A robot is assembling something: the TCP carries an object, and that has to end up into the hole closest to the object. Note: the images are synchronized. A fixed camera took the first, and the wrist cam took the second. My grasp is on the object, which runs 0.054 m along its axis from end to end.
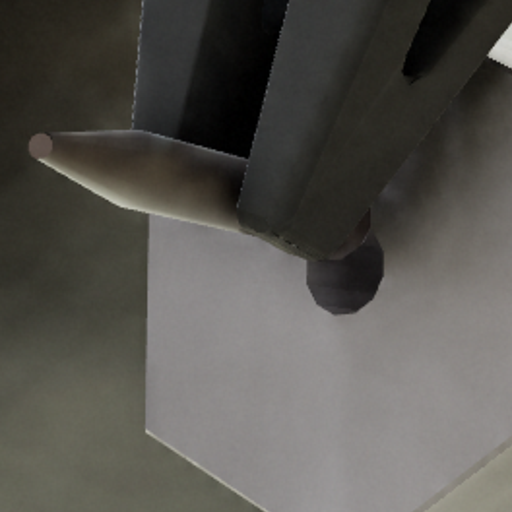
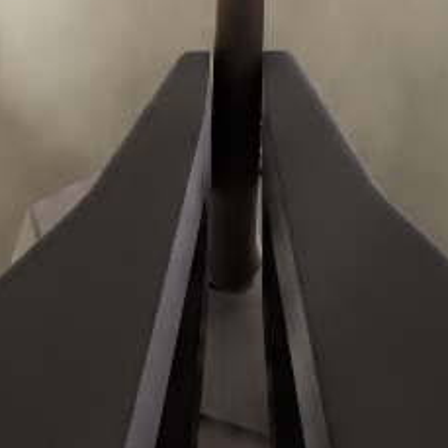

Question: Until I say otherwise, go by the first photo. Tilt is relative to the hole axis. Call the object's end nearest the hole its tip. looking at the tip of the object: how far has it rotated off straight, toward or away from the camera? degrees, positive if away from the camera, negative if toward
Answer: +16°
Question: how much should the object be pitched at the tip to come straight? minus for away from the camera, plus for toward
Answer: +16°
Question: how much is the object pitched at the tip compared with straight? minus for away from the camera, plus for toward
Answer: -16°
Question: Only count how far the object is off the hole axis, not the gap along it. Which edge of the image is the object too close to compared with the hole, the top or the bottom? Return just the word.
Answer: top
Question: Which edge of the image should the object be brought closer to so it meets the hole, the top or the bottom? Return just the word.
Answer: bottom
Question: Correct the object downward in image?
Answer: Yes
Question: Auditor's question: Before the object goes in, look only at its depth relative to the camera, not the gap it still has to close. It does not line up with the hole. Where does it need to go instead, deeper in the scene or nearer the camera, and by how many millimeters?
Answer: Deeper in the scene, 0.7 mm
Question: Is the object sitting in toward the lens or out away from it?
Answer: in
